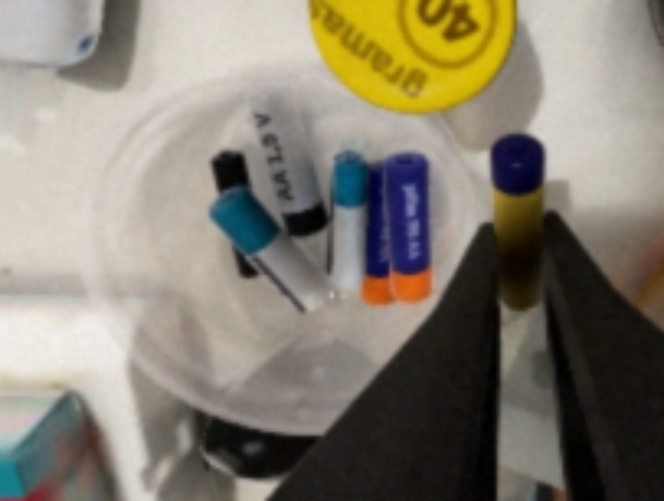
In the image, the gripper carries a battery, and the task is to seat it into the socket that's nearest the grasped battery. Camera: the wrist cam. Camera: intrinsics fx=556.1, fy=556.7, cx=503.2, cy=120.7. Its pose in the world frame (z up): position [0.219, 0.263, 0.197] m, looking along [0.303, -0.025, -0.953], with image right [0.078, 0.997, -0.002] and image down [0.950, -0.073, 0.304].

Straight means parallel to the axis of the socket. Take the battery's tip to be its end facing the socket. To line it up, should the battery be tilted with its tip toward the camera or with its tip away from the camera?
Tilt it 3° with its tip toward the camera.
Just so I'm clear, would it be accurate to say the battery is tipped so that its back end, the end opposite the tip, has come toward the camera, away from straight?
Yes
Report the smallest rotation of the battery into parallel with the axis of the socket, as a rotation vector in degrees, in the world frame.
[0, -3, 0]
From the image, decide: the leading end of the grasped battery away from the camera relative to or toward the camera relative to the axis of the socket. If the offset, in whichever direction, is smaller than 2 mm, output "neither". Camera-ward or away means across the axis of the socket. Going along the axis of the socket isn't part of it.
neither
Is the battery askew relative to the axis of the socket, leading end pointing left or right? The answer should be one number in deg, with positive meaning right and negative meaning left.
0
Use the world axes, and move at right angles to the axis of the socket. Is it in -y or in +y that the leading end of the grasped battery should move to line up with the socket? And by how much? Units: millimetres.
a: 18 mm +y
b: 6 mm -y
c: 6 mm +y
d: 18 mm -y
c
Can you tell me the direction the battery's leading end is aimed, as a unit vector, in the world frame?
[0.94, -0.04, -0.33]
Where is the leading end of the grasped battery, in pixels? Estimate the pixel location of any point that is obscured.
[521, 293]
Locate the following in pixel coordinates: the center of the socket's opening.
[547, 368]
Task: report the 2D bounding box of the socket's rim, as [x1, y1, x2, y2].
[526, 348, 569, 389]
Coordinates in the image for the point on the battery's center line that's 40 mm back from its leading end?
[517, 151]
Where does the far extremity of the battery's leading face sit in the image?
[521, 274]
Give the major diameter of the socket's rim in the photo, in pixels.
44 px
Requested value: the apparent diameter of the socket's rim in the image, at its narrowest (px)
40 px
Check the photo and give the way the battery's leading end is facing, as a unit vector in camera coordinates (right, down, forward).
[0.04, 0.80, 0.60]
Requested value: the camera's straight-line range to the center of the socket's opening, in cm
14.9 cm
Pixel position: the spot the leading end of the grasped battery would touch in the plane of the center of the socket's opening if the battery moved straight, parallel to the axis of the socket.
[523, 369]
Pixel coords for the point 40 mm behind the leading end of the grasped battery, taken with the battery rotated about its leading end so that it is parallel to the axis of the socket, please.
[517, 143]
